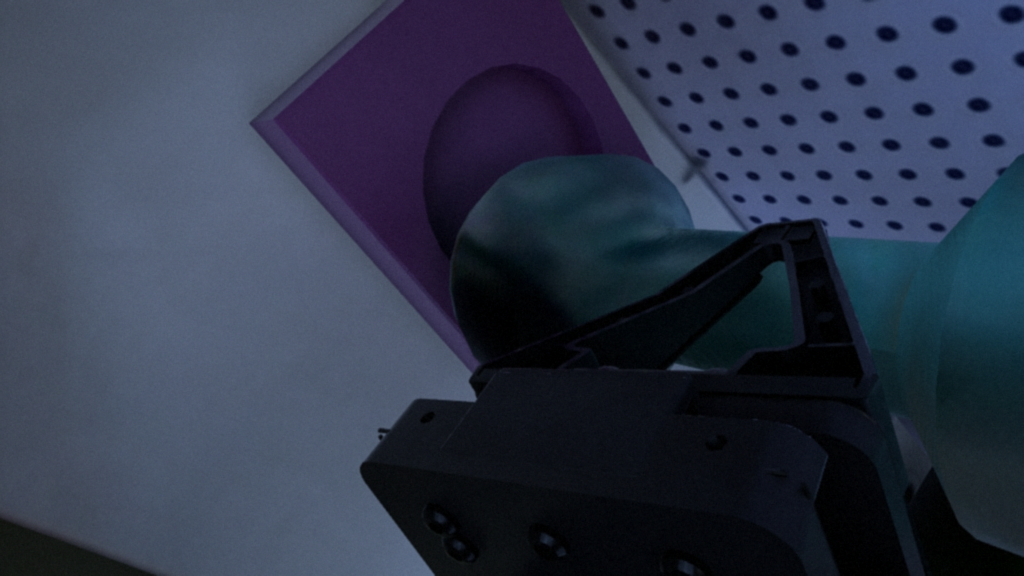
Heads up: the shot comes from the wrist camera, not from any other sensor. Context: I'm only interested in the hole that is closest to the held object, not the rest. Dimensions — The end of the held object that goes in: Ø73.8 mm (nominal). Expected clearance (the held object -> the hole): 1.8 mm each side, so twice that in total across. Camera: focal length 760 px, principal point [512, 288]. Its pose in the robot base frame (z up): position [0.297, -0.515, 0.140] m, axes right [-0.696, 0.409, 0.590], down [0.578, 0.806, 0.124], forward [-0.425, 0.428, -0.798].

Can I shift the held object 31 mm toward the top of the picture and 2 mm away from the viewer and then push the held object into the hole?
Yes. It's already straight, so go ahead.
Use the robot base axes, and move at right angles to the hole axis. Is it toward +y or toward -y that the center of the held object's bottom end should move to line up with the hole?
-y
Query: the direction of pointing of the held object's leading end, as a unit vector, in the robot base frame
[0.02, 0.00, -1.00]
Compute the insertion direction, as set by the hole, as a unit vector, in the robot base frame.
[0.00, 0.00, -1.00]
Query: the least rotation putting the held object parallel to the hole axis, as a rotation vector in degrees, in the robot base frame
[0, 1, 0]
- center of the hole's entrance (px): [521, 181]
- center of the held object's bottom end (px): [530, 273]
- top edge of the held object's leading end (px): [539, 174]
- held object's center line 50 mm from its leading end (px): [641, 289]
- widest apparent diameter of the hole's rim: 231 px
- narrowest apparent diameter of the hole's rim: 182 px
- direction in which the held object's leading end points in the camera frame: [-0.60, -0.11, 0.79]
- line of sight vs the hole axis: 37 degrees
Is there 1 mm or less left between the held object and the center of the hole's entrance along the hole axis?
no
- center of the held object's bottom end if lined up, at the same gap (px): [543, 181]
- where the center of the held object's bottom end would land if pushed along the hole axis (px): [509, 269]
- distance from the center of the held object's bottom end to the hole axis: 31 mm
